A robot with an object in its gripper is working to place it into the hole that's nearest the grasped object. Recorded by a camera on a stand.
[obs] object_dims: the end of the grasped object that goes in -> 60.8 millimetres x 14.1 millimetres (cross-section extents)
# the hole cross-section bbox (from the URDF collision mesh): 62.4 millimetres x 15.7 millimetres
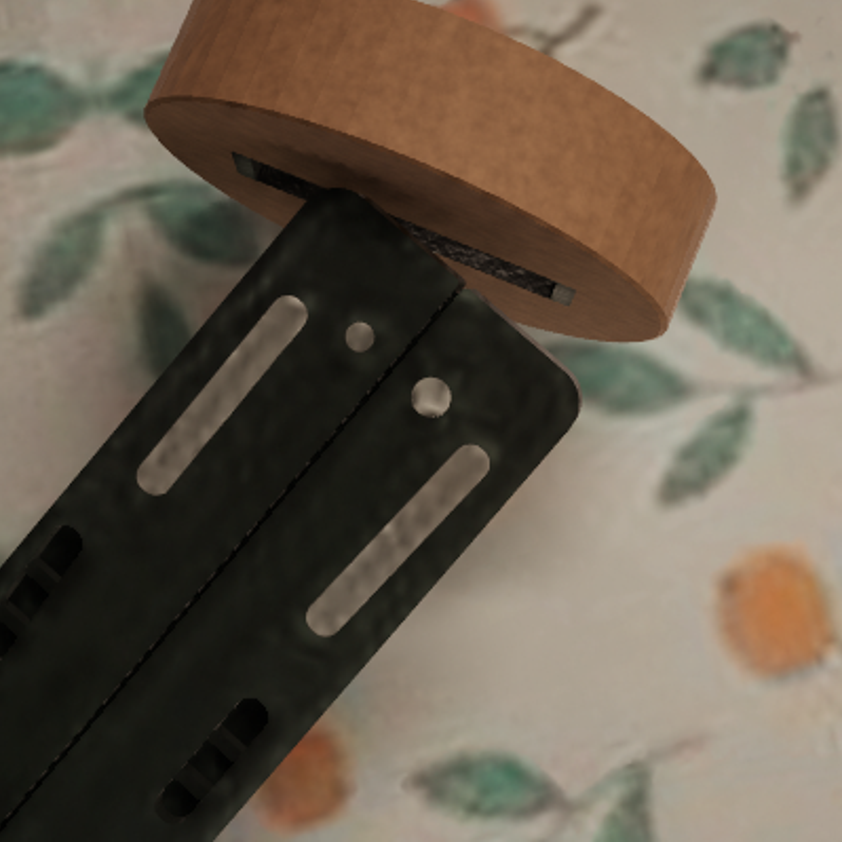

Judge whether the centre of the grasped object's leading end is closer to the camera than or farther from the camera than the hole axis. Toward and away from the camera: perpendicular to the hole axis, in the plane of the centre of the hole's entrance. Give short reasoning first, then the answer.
Leading end at [466, 283], hole at [402, 229]
Gap along the axis ≈ 10.5 mm
Pushed straight in, it lands at [489, 230]
Its miss has a component of 32.9 px closer to the camera
Scale that way ≈ 1.14 px/mm
Offset = 32.9 / 1.14 = 28.9 mm
Answer: Closer
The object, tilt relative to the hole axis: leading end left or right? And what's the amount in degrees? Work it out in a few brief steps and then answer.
Leading end at [466, 283]
50 mm back along its center line: [286, 496]
If it were straight, that would be at [358, 545]
The difference has a component of 85.2 px left
At about 5.67 px/mm, that's 85.2 / 5.67 = 15.0 mm
Its tail end leans asin(15.0 / 50) = 17° that way, so its leading end points right
Answer: Right, 17 deg
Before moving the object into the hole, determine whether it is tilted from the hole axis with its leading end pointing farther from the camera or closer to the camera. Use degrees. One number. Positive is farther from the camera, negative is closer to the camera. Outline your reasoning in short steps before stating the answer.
If it were straight, the object would be seen about 79° from end-on
It's seen about 93° from end-on
Its tail end leans 93 - 79 = 14° farther from the camera, so its leading end points closer to the camera
Answer: -14
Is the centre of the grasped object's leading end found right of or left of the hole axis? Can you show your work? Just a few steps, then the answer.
Leading end at [466, 283], hole at [402, 229]
Gap along the axis ≈ 10.5 mm
Pushed straight in, it lands at [489, 230]
Its miss has a component of 79.8 px right
Scale that way ≈ 5.4 px/mm
Offset = 79.8 / 5.4 = 14.8 mm
Answer: Right
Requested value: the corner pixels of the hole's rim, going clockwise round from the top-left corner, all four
[250, 159], [556, 282], [550, 298], [256, 179]
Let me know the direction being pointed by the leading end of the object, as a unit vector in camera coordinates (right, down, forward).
[0.64, -0.76, -0.09]
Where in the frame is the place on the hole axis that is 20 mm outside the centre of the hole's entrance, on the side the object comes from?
[362, 324]
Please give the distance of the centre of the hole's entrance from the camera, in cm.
38.2 cm
